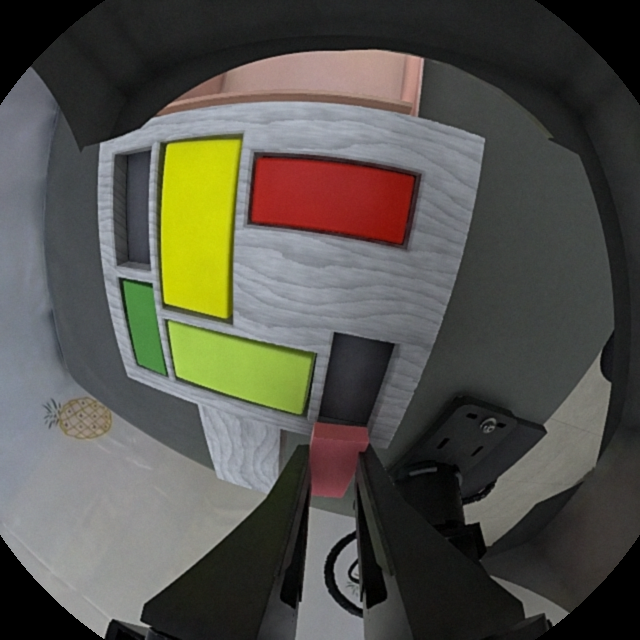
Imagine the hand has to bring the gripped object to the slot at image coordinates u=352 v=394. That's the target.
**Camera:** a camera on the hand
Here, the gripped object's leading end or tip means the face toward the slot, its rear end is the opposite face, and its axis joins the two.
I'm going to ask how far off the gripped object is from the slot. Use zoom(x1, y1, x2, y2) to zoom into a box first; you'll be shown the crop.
zoom(240, 260, 520, 540)
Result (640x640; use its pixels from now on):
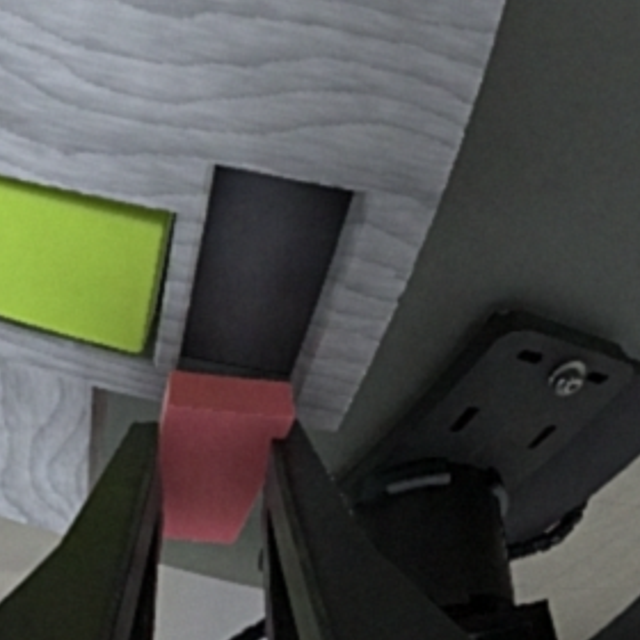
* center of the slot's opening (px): (257, 306)
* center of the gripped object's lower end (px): (206, 452)
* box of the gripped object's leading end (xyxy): [140, 367, 291, 513]
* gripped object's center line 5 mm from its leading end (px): (206, 475)
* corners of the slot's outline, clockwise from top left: (210, 163), (371, 193), (291, 409), (169, 387)
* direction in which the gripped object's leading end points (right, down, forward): [0.03, -0.43, 0.90]
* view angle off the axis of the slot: 41.4°
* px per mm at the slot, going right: 6.5
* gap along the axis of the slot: 0.8 cm
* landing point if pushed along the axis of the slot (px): (212, 420)

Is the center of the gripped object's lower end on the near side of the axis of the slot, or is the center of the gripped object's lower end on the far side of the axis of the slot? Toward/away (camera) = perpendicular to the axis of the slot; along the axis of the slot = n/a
far side

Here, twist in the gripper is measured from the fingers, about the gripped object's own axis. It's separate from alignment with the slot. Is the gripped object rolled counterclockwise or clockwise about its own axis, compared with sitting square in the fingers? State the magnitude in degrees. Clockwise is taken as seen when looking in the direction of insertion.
clockwise, 9.9°

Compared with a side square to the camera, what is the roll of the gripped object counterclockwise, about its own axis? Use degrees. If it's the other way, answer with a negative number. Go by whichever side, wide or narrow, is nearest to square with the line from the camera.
-10.1

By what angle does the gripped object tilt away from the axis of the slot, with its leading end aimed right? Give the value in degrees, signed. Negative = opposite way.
-7.1

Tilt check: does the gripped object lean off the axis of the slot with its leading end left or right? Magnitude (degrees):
left, 7.1°
